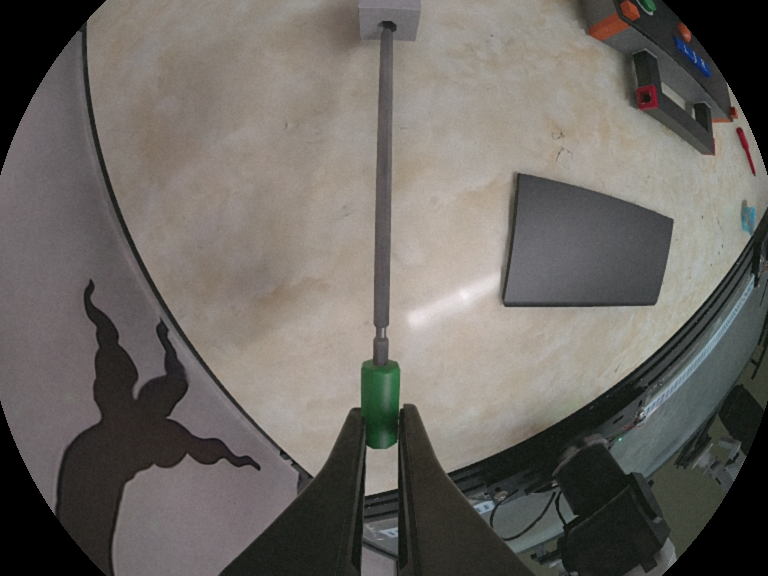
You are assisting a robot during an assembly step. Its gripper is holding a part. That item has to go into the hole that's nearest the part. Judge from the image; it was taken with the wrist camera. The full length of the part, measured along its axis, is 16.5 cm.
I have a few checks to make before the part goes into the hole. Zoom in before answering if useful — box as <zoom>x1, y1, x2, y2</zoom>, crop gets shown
<zoom>340, 0, 440, 100</zoom>
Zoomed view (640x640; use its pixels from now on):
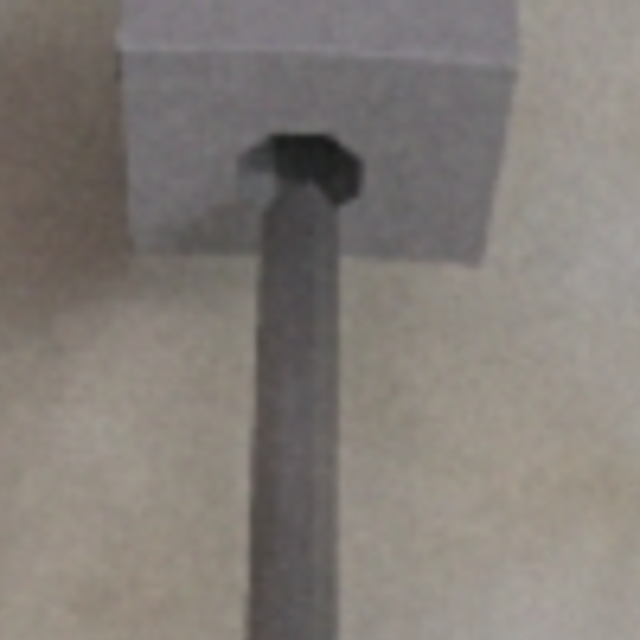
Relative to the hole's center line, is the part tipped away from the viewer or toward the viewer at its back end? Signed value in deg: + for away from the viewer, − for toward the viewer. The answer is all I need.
-0.6
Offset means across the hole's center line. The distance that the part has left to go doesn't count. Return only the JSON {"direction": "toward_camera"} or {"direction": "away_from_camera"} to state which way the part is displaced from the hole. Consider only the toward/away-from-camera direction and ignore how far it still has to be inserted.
{"direction": "toward_camera"}
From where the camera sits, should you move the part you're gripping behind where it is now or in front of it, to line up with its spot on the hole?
Behind
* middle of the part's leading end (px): (300, 189)
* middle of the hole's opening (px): (299, 175)
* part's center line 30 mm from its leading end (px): (293, 498)
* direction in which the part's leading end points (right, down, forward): [0.02, -1.00, -0.08]
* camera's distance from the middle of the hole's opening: 13.7 cm
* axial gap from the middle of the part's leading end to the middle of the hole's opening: 3.6 mm
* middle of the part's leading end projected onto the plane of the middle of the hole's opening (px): (301, 158)
